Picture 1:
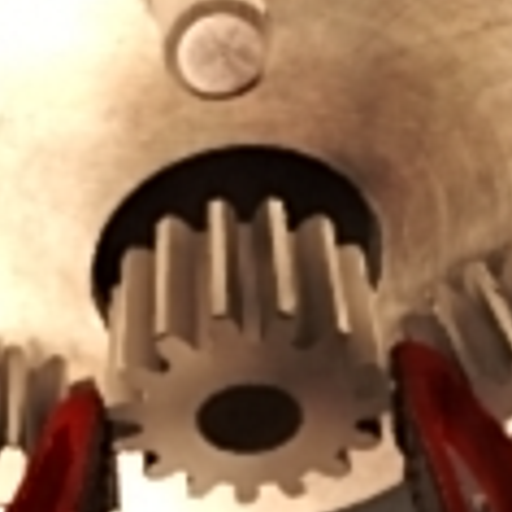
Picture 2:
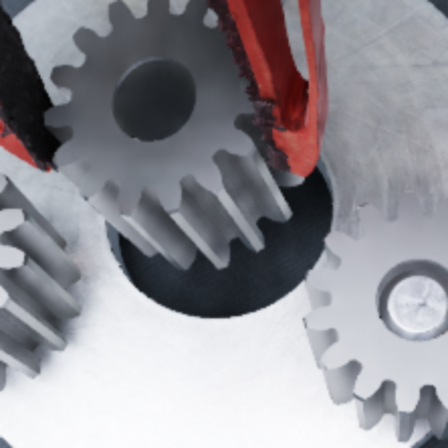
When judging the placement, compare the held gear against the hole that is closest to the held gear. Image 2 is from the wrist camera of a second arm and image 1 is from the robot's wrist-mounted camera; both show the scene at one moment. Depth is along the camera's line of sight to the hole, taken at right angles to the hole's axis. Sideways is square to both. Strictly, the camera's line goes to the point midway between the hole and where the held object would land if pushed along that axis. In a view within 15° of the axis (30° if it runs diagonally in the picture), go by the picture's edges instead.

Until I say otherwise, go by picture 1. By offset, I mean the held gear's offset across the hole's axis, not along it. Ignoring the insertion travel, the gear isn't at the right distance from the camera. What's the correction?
Move it farther from the camera.
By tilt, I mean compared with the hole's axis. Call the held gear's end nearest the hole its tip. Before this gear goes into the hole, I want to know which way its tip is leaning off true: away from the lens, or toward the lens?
Toward the lens
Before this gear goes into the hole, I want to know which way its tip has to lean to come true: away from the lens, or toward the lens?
Away from the lens
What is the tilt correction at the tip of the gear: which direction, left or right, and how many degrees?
Left, 7°
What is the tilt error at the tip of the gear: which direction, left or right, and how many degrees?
Right, 7°
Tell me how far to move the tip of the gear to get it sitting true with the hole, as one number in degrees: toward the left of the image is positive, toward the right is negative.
7°
